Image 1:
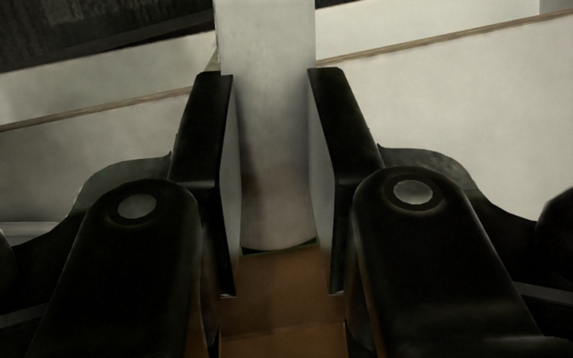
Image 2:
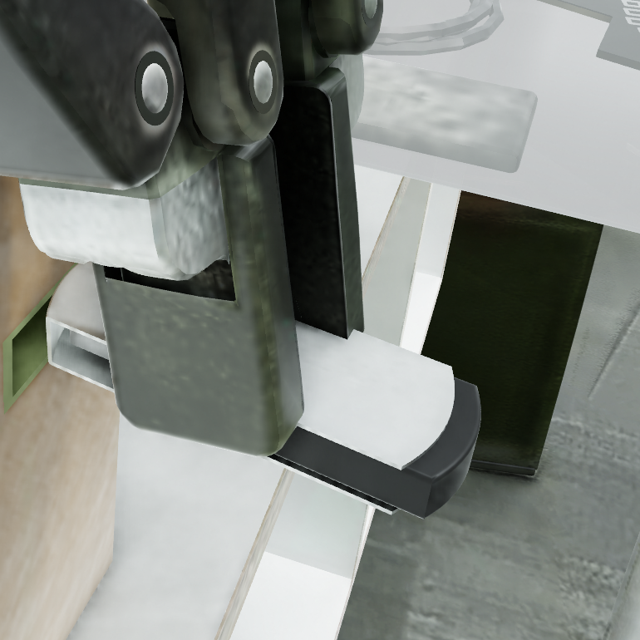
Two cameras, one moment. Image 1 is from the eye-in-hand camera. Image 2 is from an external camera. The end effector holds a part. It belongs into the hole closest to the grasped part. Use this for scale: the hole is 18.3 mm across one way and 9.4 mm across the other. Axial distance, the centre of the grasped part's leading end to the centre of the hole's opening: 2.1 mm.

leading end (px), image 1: (276, 246)
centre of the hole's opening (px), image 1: (276, 238)
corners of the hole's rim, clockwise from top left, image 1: (238, 235), (313, 222), (318, 242), (237, 256)
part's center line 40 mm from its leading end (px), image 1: (266, 56)
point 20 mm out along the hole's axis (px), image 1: (261, 158)
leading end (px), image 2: (60, 291)
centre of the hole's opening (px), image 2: (45, 330)
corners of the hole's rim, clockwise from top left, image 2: (76, 267), (75, 321), (12, 397), (12, 339)
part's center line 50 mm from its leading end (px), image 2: (420, 439)
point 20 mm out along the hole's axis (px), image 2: (182, 372)
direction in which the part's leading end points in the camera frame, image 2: [-0.88, -0.30, 0.37]
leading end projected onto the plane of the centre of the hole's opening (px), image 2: (46, 286)
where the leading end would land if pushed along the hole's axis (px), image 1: (278, 255)
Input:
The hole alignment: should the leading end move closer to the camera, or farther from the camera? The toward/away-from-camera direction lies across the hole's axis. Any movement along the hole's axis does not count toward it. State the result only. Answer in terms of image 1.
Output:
farther
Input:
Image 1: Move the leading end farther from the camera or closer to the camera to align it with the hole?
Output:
farther
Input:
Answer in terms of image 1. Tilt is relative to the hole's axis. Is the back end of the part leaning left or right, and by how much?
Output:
Right, 7°
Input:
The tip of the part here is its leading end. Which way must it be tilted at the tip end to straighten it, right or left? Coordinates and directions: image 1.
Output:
right
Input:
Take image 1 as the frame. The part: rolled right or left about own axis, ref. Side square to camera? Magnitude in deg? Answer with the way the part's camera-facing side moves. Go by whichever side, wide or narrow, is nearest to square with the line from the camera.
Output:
right, 8°
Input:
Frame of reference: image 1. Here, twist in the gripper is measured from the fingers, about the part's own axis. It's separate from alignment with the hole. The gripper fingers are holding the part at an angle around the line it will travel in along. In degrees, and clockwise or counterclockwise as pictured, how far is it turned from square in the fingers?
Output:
8 degrees, counterclockwise
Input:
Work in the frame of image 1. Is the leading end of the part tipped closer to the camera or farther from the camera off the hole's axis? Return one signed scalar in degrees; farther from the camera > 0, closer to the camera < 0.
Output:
-1
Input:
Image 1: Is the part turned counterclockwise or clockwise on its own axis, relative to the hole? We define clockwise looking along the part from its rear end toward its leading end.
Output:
counterclockwise
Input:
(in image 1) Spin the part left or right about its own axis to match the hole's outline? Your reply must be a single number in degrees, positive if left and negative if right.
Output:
7
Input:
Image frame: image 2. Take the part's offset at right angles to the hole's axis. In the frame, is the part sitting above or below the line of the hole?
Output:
Above
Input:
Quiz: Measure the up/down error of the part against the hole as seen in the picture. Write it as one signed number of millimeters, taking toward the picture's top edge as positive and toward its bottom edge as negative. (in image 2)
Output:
+5.5 mm
